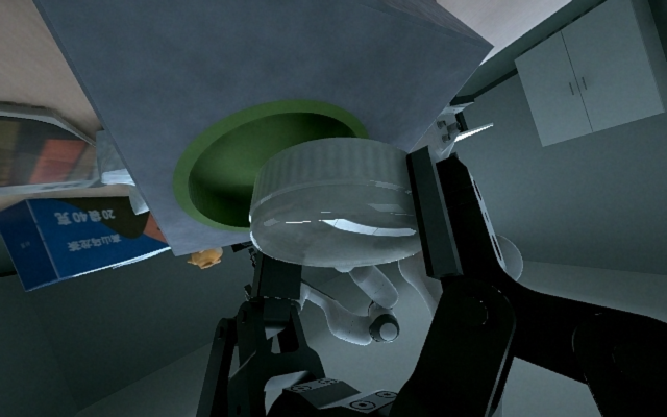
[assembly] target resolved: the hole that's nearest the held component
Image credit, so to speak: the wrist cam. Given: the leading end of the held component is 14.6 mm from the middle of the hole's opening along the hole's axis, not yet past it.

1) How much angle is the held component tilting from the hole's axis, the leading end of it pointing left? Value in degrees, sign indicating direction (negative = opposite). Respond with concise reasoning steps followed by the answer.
Leading end at (340, 195)
20 mm back along its center line: (341, 240)
If it were straight, that would be at (359, 236)
The difference has a component of 18.8 px left
At about 2.54 px/mm, that's 18.8 / 2.54 = 7.4 mm
Its rear end leans asin(7.4 / 20) = 22° that way, so its leading end points right
Answer: -22
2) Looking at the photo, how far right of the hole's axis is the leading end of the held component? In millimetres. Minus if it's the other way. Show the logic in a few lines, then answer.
Leading end at (340, 195), hole at (286, 185)
Gap along the axis ≈ 14.6 mm
Pushed straight in, it lands at (327, 170)
Its miss has a component of 43.8 px right
Scale that way ≈ 2.21 px/mm
Offset = 43.8 / 2.21 = 19.8 mm
Answer: 19.8
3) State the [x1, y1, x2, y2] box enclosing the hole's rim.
[188, 112, 361, 227]
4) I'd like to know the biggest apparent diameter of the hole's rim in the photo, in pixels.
179 px
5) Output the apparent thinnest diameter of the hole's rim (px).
107 px
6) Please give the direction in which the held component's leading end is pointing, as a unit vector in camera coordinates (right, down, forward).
[-0.01, -0.89, 0.45]
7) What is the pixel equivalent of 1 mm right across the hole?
2.2
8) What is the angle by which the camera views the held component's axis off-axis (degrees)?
60°
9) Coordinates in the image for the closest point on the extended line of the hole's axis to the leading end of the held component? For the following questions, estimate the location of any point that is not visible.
(296, 212)
